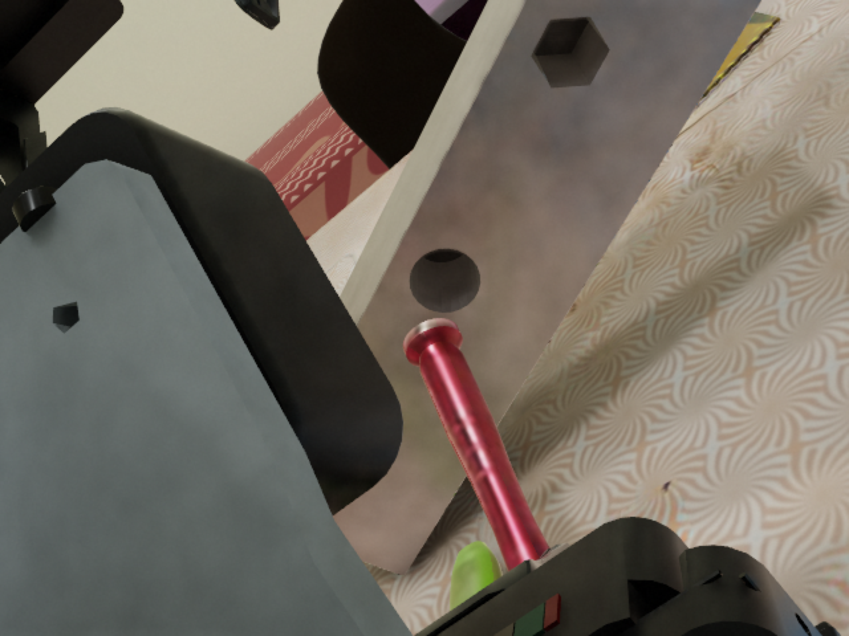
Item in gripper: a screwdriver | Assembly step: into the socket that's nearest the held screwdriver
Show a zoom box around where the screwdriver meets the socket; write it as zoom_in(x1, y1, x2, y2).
zoom_in(210, 220, 590, 600)
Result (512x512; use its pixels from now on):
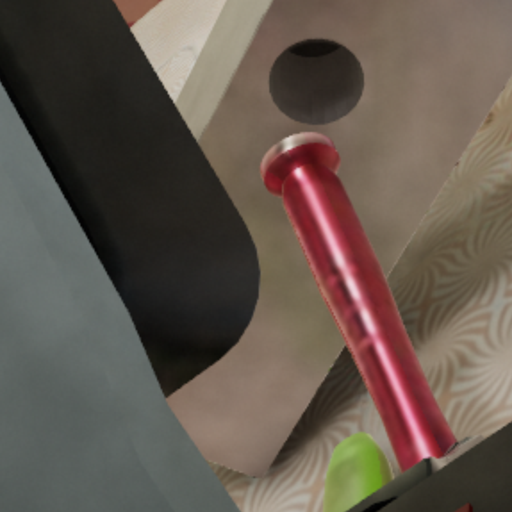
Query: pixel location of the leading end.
[295, 156]
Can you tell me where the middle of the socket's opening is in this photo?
[316, 82]
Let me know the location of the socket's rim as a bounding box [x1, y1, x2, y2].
[268, 38, 364, 124]
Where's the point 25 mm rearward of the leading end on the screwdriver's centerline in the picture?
[345, 268]
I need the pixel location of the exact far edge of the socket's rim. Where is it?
[318, 124]
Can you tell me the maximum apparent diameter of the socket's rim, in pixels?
96
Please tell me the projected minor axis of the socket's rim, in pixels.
86
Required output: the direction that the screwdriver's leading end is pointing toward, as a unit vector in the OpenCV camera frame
[-0.31, -0.70, 0.65]
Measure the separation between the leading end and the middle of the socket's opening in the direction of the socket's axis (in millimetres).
29.9
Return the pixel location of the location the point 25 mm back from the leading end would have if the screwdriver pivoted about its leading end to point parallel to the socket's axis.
[298, 235]
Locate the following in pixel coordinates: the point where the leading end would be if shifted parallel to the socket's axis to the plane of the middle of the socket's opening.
[292, 80]
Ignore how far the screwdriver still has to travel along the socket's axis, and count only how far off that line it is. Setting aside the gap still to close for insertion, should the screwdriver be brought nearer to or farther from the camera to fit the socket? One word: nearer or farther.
farther
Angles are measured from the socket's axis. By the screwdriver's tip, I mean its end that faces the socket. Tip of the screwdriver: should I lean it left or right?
Right.
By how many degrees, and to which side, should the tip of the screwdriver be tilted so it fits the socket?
16.2° to the right
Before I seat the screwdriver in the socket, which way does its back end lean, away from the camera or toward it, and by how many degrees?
Away from the camera, by 20.1 degrees.
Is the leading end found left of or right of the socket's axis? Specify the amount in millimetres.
4.4 mm left
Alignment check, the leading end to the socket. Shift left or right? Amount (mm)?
4.4 mm right
